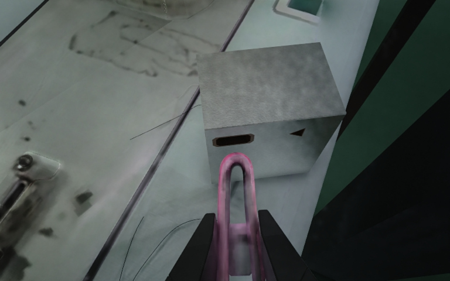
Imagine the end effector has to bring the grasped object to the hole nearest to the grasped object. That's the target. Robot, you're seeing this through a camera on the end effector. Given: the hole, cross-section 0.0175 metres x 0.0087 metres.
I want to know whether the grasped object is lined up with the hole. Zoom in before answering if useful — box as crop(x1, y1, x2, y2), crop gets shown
crop(150, 81, 350, 281)
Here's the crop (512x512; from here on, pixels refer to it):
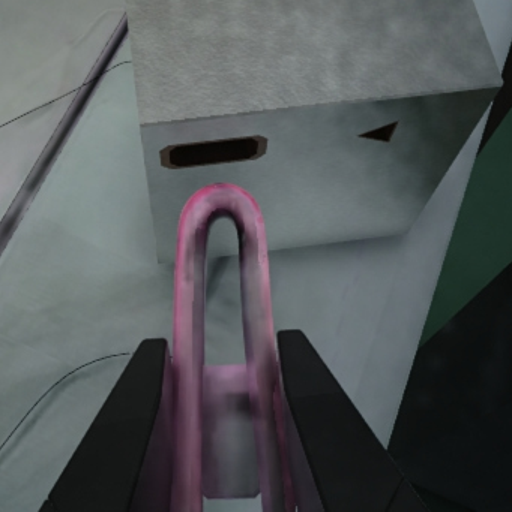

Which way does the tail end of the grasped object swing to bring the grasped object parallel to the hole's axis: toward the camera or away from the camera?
Away

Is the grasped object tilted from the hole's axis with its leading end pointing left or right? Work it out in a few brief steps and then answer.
Leading end at (220, 188)
50 mm back along its center line: (231, 468)
If it were straight, that would be at (265, 468)
The difference has a component of 33.5 px left
At about 6.3 px/mm, that's 33.5 / 6.3 = 5.3 mm
Its tail end leans asin(5.3 / 50) = 6° that way, so its leading end points right
Final answer: Right

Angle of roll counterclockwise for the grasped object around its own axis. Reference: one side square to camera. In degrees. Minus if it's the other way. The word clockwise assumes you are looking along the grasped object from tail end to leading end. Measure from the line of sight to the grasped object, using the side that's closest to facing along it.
3

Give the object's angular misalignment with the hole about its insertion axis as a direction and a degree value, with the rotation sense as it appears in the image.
anticlockwise 5 deg

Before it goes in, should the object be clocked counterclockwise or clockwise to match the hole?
clockwise
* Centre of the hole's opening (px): (213, 152)
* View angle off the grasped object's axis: 62°
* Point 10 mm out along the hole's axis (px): (221, 198)
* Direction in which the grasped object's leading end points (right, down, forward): [-0.02, -0.86, 0.51]
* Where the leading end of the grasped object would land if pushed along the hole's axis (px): (213, 149)
